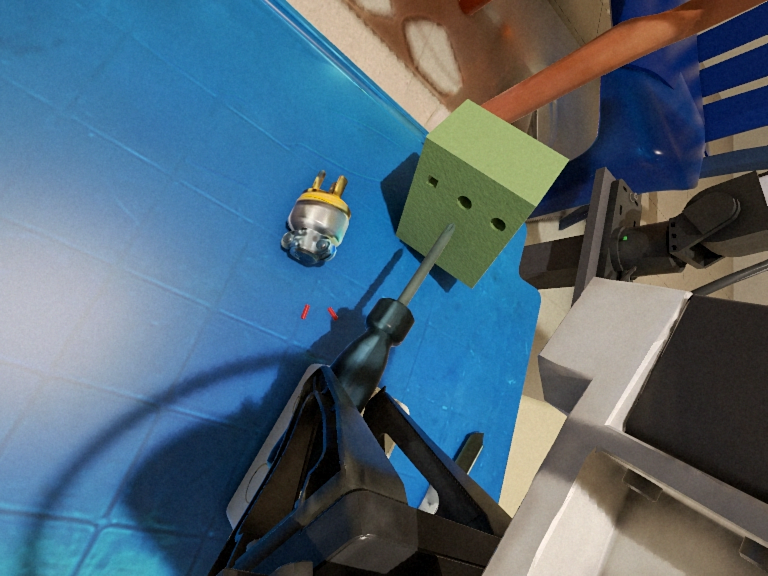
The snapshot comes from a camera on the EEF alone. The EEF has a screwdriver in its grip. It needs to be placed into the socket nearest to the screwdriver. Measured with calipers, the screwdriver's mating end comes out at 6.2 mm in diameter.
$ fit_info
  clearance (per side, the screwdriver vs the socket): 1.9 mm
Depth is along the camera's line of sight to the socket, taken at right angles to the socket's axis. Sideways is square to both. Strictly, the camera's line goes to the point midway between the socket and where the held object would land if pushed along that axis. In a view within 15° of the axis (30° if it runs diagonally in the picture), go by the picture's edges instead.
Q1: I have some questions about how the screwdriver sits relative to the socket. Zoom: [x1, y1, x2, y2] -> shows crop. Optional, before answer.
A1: [420, 190, 520, 290]
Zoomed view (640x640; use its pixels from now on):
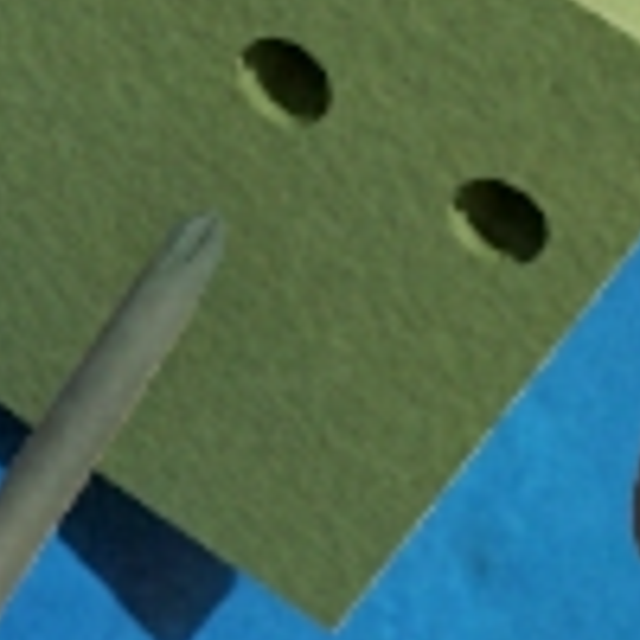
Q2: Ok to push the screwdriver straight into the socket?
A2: No. Tilt the screwdriver's rear end 6° to the left, pivoting on its leading end. Move the screwdriver 3 mm to the left and 2 mm nearer to the camera. Then push it straight in.
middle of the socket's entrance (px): (284, 82)
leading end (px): (216, 214)
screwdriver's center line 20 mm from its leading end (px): (123, 357)
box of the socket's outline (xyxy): [238, 37, 331, 127]
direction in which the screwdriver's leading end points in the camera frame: [0.50, -0.72, 0.48]
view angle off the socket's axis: 45°
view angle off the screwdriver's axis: 48°
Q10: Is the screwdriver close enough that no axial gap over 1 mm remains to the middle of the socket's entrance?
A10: no
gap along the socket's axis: 16 mm
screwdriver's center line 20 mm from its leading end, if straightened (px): (104, 345)
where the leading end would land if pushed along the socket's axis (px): (301, 115)
